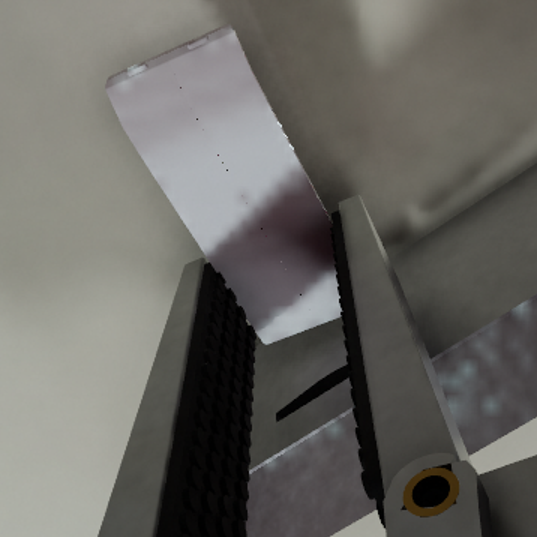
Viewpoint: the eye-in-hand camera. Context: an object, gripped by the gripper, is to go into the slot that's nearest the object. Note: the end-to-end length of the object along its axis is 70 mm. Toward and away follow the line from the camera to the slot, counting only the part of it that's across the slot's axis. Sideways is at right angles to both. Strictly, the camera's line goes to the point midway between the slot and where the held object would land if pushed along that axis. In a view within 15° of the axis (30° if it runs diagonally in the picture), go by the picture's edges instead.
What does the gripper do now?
Tilt the object's rear end 9° left and 12° to the far side, pivoting on its leading end. Move the object 7.2 mm left and 11.8 mm to the near side. Then slide it straight in.
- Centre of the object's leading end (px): (318, 321)
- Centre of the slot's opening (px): (327, 382)
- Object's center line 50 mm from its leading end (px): (216, 143)
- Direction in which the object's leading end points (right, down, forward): [0.41, 0.79, 0.46]
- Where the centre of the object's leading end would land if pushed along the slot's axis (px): (330, 333)
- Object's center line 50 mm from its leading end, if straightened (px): (166, 156)
